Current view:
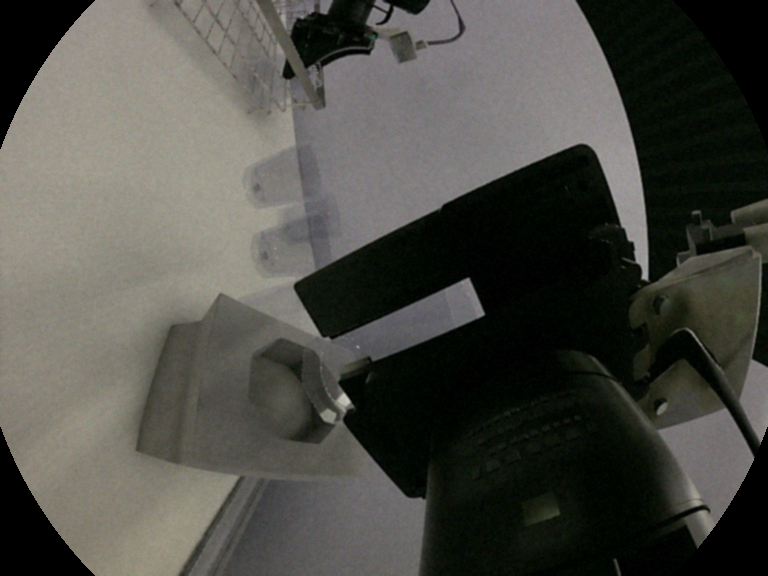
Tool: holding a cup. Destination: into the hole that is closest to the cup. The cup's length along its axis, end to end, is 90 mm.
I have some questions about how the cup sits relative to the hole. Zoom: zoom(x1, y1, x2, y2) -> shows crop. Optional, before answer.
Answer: zoom(200, 270, 410, 480)
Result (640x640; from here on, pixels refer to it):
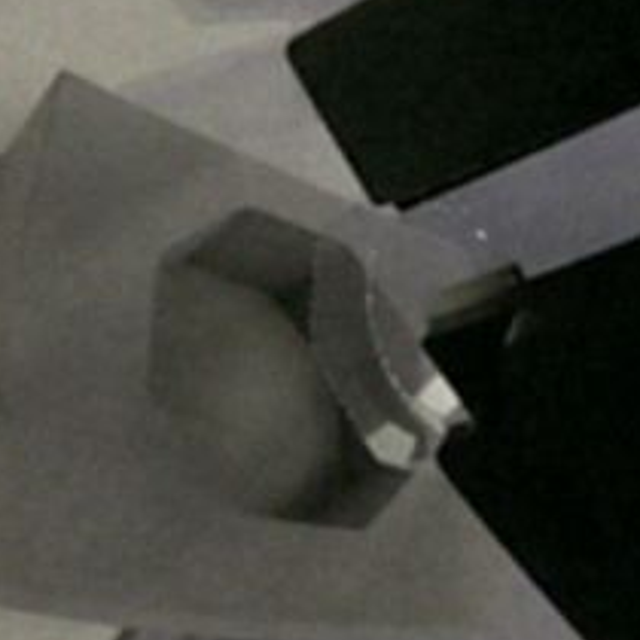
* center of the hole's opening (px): [299, 364]
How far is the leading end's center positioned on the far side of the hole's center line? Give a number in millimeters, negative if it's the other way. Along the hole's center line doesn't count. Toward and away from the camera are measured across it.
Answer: +13.7
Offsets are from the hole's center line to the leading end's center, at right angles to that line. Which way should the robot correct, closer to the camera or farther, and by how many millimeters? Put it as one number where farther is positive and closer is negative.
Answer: -13.7 mm
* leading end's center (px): [419, 329]
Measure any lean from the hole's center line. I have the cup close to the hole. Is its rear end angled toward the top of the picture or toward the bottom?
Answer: Bottom
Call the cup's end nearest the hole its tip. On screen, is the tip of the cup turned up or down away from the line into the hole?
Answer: up
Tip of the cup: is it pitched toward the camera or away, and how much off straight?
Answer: Toward, 3°
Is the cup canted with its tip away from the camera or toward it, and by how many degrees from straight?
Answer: Tip toward the camera, 3°
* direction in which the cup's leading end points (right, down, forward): [-0.84, 0.38, 0.37]
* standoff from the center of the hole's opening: 23.2 mm
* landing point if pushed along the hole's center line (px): [352, 365]
